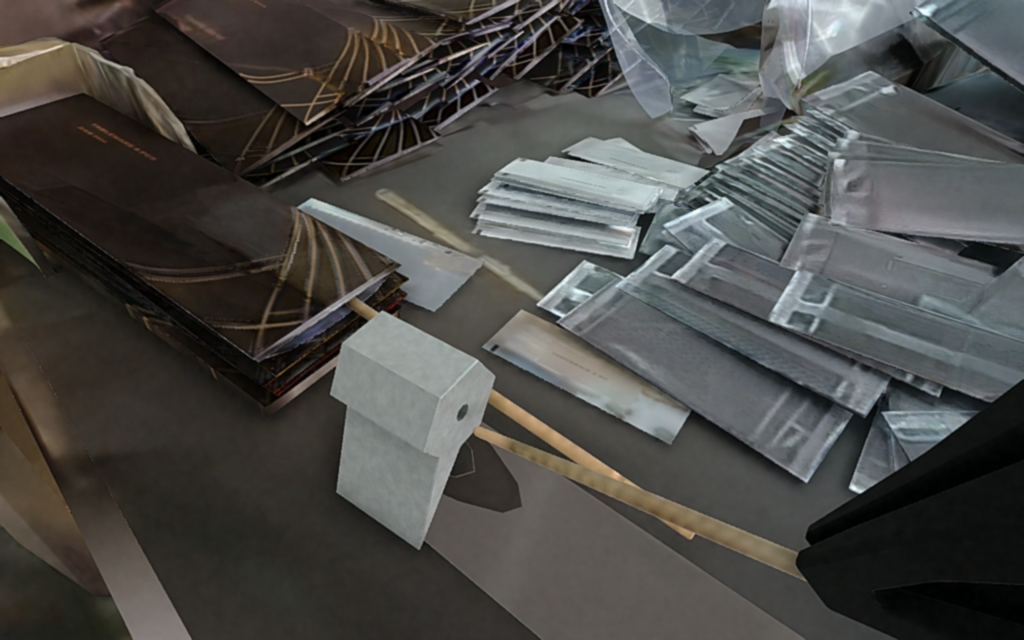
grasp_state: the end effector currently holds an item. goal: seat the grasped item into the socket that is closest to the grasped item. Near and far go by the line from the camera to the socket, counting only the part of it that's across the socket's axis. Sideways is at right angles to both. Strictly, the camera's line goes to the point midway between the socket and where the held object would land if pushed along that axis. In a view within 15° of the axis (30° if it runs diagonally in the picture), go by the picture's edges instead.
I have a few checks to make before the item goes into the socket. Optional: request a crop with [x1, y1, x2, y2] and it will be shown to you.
[430, 380, 540, 490]
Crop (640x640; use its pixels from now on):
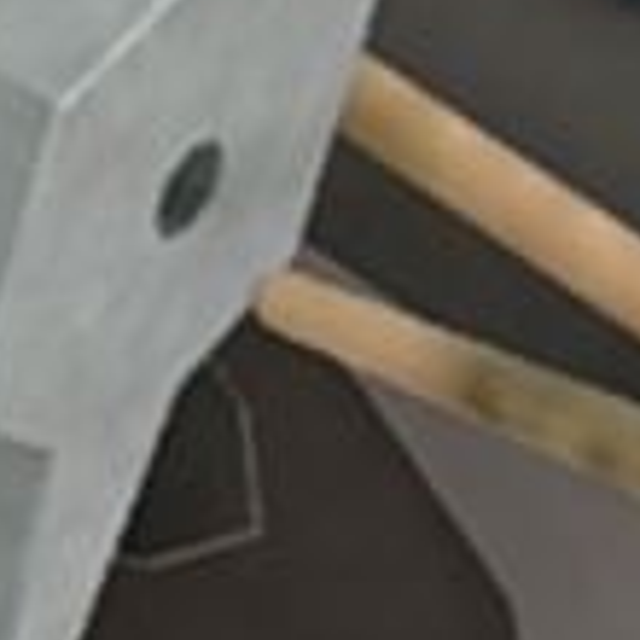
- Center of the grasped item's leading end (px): [262, 291]
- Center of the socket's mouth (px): [189, 189]
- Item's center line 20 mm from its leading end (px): [562, 417]
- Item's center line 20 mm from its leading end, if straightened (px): [572, 469]
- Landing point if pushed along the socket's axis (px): [161, 233]

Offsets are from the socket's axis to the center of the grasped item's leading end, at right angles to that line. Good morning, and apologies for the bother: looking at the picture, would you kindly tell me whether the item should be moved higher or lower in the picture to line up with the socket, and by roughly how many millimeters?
Higher, by 2.8 mm

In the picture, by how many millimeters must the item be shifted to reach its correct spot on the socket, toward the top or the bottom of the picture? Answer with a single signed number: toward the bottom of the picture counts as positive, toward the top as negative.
-2.8 mm

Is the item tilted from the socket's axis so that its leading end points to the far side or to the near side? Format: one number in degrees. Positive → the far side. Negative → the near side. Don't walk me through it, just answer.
+12
